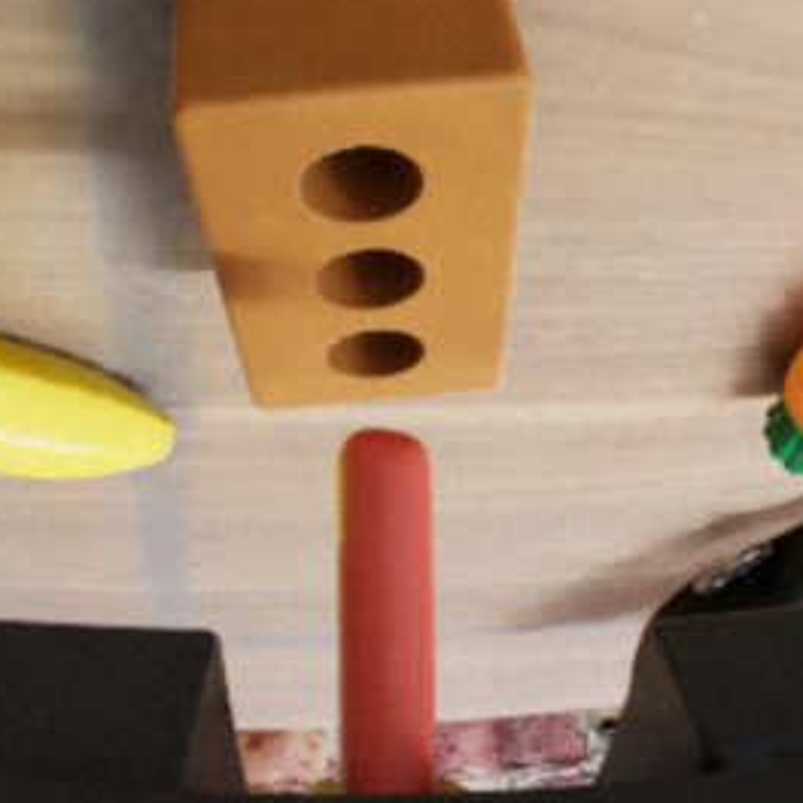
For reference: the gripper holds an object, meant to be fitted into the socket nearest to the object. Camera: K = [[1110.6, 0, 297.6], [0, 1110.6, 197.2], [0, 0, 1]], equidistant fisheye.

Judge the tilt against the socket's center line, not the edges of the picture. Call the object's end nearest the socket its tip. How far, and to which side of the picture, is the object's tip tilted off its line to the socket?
8° to the right

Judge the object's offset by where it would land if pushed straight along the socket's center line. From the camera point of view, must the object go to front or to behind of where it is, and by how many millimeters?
To behind, 4.4 mm

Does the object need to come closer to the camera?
No.

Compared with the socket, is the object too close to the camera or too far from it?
Too close
